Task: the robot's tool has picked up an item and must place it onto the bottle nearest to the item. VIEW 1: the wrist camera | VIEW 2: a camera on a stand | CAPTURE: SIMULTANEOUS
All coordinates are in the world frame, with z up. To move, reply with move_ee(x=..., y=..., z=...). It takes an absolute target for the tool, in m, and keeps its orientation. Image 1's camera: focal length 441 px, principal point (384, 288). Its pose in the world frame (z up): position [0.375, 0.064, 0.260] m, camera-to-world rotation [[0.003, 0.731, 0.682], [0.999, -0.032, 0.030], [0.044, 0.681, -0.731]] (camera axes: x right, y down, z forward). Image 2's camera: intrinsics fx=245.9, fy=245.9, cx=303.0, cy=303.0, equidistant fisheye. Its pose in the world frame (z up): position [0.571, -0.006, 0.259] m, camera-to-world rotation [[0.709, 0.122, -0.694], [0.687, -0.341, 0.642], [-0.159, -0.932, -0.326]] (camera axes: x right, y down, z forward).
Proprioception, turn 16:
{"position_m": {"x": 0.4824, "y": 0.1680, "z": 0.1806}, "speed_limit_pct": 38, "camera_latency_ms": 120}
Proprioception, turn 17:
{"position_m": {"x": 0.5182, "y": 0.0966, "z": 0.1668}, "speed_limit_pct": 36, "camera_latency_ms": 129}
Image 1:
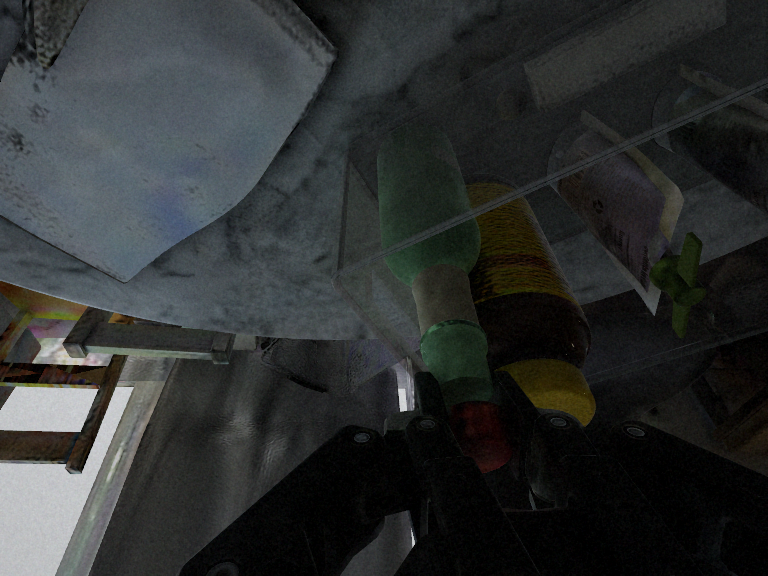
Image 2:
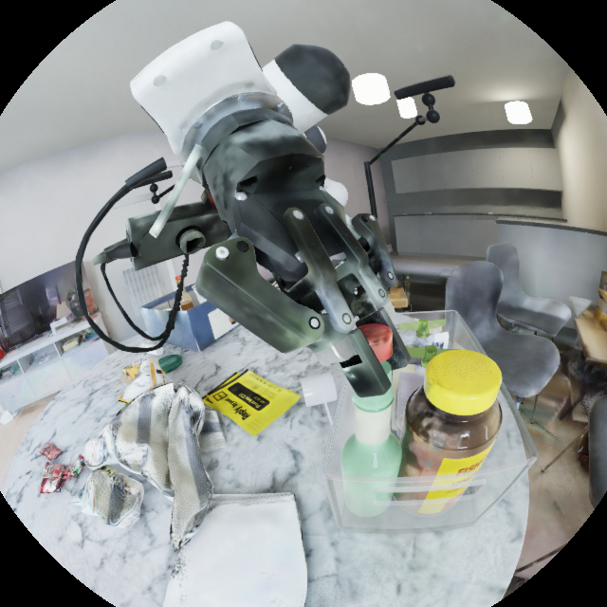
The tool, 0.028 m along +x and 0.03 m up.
move_ee(x=0.5462, y=0.0966, z=0.1968)

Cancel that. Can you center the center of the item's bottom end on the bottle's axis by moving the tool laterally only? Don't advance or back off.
move_ee(x=0.5184, y=0.0964, z=0.1668)
